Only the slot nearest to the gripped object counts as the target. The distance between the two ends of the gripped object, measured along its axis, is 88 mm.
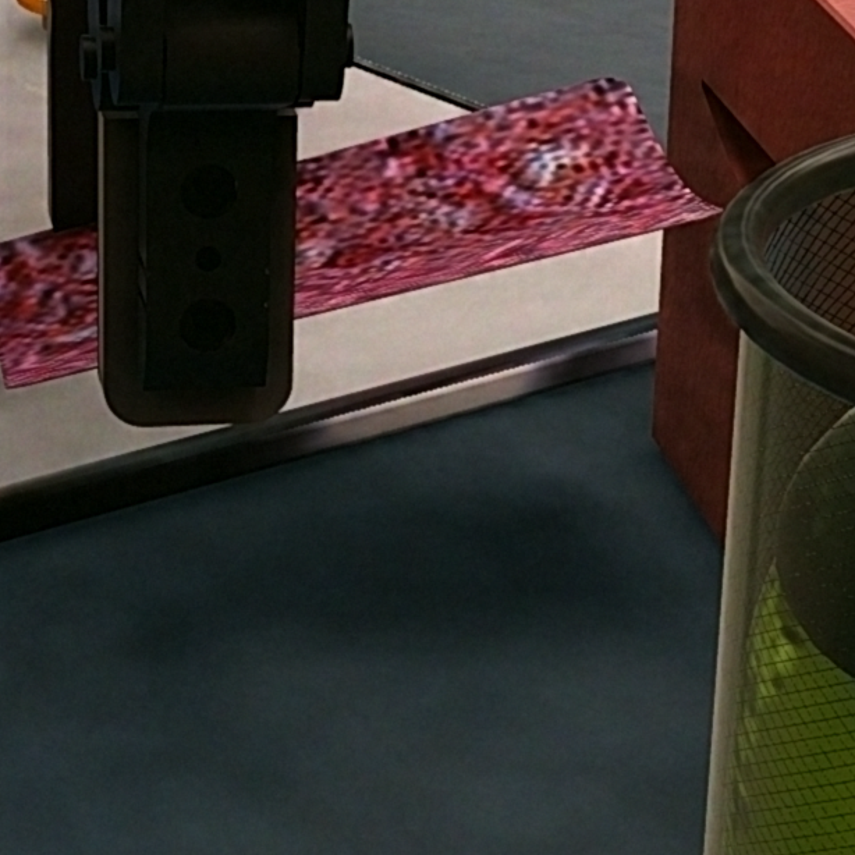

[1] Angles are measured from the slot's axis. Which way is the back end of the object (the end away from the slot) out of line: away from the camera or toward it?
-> Away from the camera
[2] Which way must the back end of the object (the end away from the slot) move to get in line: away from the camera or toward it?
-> Toward it
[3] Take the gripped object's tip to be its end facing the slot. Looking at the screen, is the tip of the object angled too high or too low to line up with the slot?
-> Too high
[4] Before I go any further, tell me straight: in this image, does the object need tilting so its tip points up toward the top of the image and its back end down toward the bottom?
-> No
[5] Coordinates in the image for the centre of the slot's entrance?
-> (759, 179)
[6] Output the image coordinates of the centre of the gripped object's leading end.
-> (677, 161)
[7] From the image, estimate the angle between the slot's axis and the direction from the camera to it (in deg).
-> 74 degrees
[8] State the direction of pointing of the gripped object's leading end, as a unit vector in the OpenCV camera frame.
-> [0.95, -0.26, 0.16]
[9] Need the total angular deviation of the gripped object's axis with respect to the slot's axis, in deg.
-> 13 degrees
